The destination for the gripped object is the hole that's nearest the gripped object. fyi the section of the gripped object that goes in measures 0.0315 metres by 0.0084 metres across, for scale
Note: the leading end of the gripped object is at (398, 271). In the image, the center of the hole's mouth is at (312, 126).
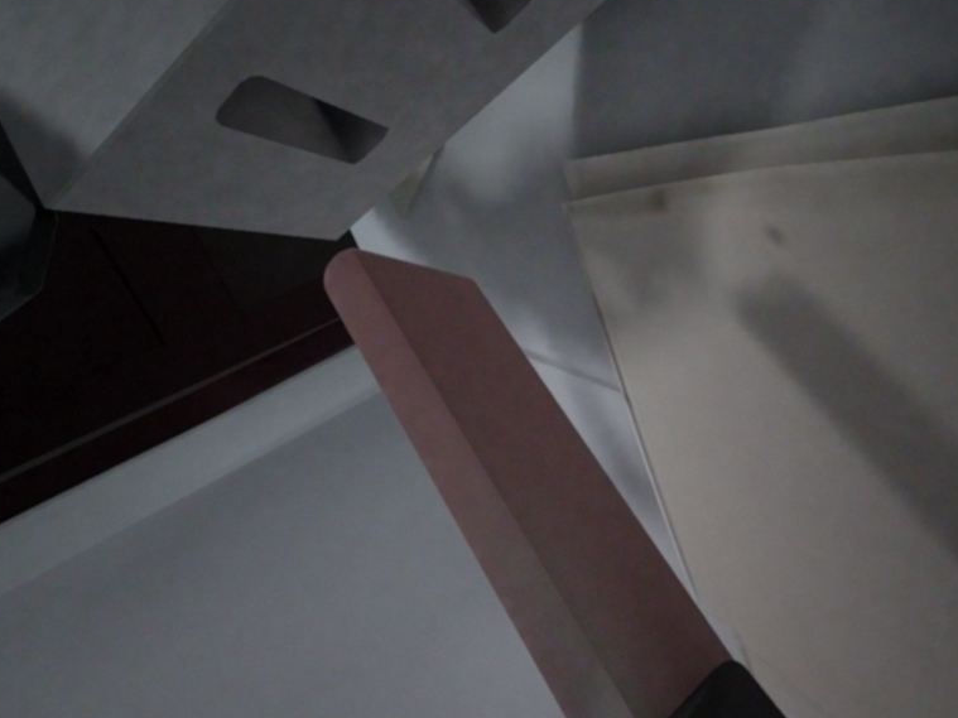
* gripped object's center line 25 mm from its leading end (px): (478, 395)
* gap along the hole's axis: 33 mm
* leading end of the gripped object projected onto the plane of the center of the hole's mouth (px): (299, 112)

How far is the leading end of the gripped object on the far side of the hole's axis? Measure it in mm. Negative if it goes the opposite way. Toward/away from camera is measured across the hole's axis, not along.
-5

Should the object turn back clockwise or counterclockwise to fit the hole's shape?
counterclockwise

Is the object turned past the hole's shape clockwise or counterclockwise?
clockwise

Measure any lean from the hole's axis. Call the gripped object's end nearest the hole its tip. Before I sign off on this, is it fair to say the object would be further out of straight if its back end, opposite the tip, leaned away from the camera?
No

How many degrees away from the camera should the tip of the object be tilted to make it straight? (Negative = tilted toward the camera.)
-11°
